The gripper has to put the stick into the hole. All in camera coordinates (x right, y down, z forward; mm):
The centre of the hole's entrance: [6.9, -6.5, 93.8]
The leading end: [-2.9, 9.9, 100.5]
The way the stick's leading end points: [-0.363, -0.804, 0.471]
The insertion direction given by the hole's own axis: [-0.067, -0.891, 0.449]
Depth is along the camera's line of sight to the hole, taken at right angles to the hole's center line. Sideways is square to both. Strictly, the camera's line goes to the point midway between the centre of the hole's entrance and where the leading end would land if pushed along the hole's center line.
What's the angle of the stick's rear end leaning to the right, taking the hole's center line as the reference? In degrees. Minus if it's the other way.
18
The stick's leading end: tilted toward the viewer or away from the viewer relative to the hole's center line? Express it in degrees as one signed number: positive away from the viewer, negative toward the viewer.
2
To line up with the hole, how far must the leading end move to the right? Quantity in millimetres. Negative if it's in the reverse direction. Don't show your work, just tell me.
11.3
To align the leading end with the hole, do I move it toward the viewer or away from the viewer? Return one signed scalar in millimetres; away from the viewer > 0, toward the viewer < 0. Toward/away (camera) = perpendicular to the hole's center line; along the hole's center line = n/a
-12.7
